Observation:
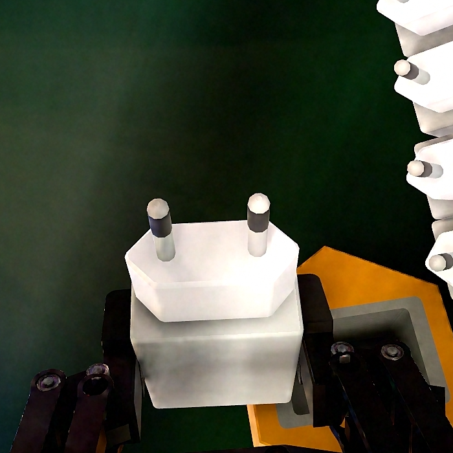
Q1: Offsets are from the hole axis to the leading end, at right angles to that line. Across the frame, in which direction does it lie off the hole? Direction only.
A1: left

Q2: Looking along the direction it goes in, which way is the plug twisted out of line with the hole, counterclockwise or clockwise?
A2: It's twisted 6° clockwise out of line.

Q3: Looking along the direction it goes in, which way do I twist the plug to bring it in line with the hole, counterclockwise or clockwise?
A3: Twist it 6° counterclockwise.

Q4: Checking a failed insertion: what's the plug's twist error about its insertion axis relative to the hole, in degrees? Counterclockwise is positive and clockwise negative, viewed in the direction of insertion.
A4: -6°

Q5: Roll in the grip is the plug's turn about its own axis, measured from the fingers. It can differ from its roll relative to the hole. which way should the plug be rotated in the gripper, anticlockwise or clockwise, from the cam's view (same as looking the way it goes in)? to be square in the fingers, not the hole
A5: anticlockwise

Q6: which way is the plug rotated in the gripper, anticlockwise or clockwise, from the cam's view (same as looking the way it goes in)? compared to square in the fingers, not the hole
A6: clockwise

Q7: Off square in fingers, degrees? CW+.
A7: +3°

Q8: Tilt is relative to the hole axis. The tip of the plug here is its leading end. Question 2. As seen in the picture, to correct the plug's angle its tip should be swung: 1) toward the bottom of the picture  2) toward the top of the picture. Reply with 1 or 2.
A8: 2

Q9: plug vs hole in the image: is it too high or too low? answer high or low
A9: low

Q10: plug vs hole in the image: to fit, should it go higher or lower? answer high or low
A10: high
